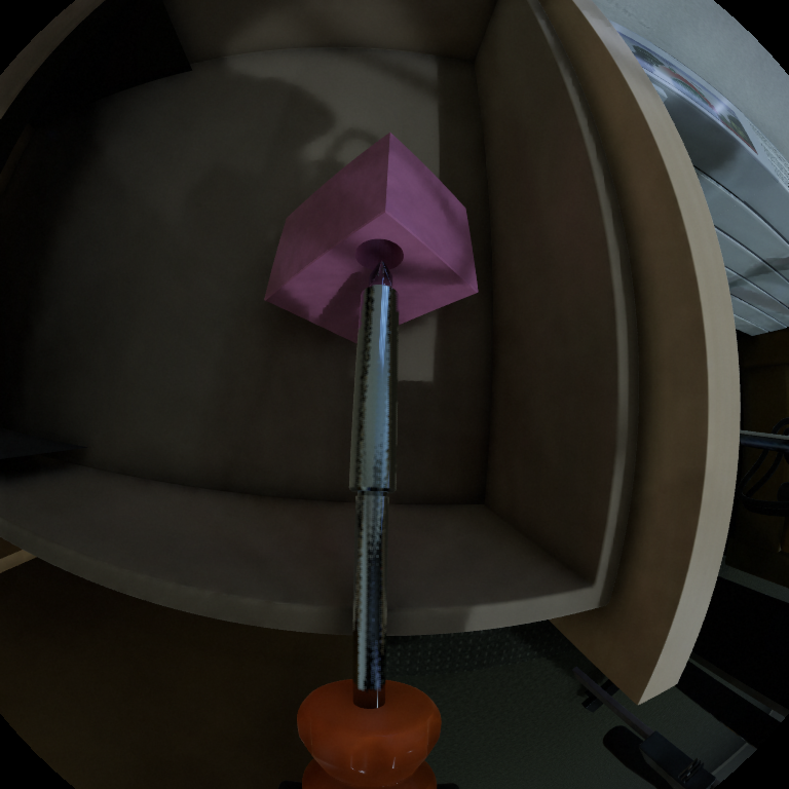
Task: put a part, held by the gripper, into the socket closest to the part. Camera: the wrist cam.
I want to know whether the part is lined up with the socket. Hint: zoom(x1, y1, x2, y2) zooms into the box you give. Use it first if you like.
zoom(320, 220, 460, 360)
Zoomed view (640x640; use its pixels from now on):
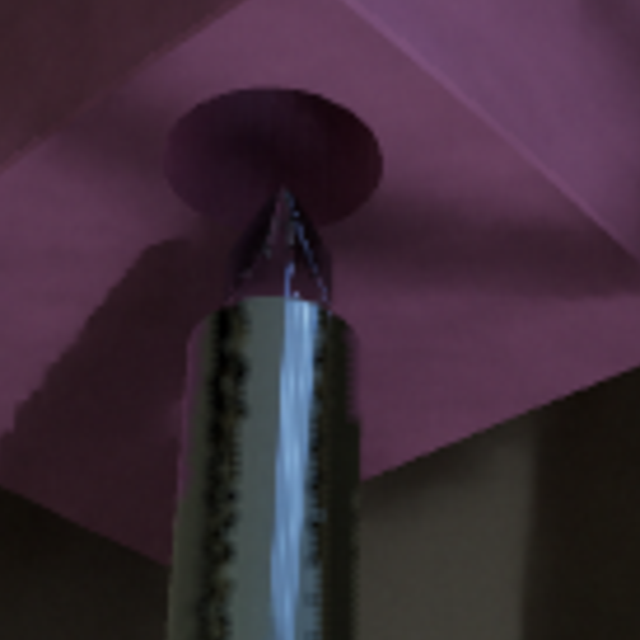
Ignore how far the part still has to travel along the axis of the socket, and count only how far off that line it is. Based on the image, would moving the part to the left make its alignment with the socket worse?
No
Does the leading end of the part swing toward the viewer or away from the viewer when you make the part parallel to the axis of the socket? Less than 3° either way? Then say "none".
none
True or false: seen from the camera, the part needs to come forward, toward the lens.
True
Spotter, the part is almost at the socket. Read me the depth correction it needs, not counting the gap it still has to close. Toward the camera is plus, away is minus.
+2.1 mm
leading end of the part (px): (283, 192)
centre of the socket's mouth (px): (272, 164)
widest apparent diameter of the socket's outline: 222 px
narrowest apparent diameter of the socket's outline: 146 px
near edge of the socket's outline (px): (276, 87)
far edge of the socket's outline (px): (268, 233)
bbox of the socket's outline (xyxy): [161, 87, 382, 233]
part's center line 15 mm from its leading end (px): (273, 403)
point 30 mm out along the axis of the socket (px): (247, 639)
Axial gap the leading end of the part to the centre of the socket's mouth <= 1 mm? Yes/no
yes
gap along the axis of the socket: 0.3 mm
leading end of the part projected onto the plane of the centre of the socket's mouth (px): (283, 188)
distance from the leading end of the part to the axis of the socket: 2.2 mm
